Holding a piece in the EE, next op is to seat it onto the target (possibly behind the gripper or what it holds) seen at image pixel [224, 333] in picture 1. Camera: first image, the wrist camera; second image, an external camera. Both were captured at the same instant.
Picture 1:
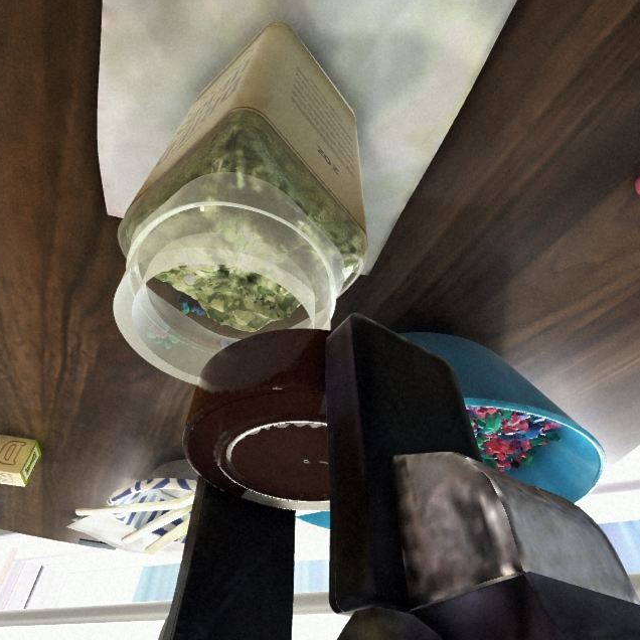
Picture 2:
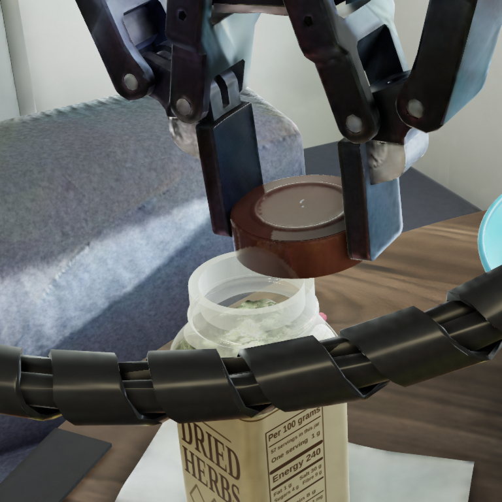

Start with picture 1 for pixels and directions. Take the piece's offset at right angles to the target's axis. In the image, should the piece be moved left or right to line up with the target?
Left
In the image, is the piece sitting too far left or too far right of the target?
Right
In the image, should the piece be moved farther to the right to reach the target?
No
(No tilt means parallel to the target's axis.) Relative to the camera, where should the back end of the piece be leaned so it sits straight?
Away from the camera
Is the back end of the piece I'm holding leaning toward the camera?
Yes.
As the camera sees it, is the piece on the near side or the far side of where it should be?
the far side
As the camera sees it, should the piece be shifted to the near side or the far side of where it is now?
the near side
